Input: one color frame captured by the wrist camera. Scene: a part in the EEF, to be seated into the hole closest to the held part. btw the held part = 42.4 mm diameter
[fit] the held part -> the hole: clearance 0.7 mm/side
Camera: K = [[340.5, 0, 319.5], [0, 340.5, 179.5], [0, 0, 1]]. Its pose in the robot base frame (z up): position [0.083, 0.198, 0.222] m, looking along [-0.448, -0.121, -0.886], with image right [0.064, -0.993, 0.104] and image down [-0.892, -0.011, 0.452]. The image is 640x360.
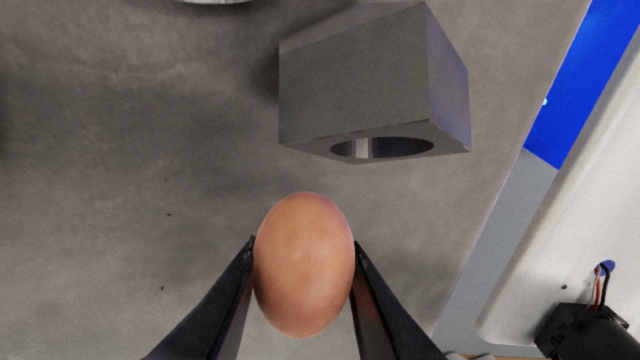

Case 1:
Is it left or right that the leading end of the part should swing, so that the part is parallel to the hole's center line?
Left
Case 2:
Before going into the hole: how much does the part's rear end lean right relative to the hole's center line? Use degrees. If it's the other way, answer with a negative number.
-5
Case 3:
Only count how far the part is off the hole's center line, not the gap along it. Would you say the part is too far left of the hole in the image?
Yes
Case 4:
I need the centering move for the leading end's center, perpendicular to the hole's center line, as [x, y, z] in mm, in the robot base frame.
[-0.1, -30.7, -0.1]
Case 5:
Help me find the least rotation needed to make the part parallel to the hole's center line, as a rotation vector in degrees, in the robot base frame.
[2, 11, 3]
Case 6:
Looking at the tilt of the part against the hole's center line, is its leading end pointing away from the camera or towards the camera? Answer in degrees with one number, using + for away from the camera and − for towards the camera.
-10
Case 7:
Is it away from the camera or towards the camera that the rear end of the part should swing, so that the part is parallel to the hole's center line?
Towards
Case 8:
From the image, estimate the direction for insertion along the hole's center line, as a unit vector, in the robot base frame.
[0.83, 0.00, -0.55]
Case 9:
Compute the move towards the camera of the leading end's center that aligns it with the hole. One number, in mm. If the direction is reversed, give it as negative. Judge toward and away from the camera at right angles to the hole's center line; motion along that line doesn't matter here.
-6.2
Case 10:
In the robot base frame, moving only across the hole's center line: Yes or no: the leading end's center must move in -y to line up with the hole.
Yes
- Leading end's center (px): (309, 191)
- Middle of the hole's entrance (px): (380, 149)
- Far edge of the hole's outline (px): (376, 158)
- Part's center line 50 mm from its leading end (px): (300, 310)
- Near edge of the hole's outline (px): (386, 136)
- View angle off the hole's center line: 78 degrees
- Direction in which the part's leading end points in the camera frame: [0.08, -1.00, -0.06]
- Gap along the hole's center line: 18.5 mm
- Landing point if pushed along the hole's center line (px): (309, 147)
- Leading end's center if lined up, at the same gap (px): (381, 192)
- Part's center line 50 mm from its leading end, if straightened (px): (309, 318)
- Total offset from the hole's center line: 30.7 mm
